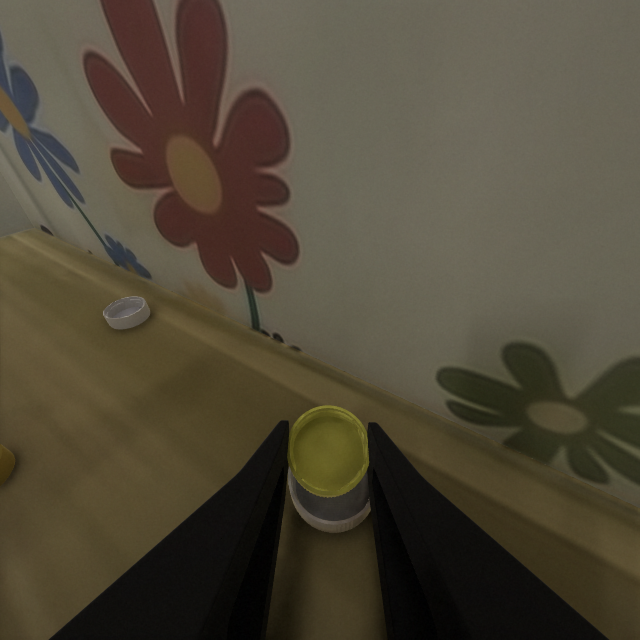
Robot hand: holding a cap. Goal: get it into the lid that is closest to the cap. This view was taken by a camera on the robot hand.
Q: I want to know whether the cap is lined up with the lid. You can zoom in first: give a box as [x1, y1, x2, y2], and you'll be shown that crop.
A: [240, 370, 450, 580]
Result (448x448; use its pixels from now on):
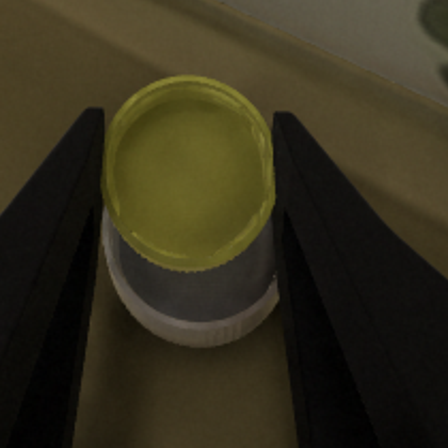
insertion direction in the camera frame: [0.03, 0.78, 0.63]
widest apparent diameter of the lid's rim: 190 px
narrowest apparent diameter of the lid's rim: 181 px
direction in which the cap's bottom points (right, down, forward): [0.00, 0.58, 0.82]
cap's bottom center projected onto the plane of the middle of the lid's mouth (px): [189, 234]
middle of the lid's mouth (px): [198, 217]
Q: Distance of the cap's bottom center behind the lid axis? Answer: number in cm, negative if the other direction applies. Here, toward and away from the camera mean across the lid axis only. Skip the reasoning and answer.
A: -0.3
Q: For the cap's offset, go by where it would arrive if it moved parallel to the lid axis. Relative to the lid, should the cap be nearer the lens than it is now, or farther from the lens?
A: Farther
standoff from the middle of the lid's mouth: 2.4 cm
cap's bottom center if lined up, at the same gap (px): [197, 158]
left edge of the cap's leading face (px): [105, 176]
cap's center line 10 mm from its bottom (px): [188, 164]
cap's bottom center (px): [187, 176]
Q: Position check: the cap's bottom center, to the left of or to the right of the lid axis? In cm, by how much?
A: left, 0.2 cm
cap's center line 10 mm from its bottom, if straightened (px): [187, 147]
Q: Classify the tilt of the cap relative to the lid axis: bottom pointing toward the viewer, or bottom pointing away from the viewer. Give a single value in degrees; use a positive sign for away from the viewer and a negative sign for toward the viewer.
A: +16
